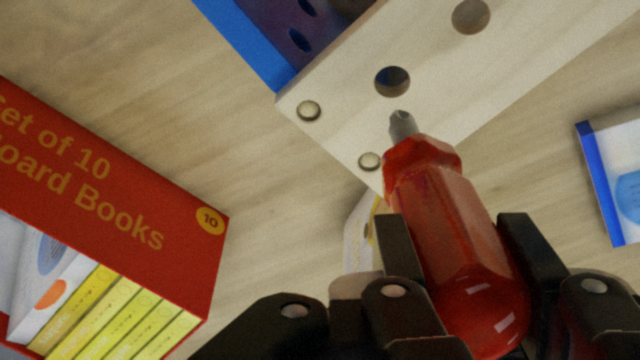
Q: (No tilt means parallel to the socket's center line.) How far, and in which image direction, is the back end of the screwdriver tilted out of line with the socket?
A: 5° to the right
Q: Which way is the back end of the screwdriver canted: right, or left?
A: It's canted right.
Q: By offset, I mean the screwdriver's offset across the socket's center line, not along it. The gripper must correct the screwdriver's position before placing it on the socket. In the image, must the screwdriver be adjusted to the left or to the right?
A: To the left
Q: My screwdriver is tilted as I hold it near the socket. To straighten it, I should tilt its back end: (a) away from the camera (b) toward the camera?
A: a
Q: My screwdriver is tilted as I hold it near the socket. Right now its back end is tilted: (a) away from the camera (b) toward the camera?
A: b
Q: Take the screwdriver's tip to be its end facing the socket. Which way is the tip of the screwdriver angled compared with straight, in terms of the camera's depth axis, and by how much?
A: Away from the camera, 12°
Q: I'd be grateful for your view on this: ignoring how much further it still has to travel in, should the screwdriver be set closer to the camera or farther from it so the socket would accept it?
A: farther
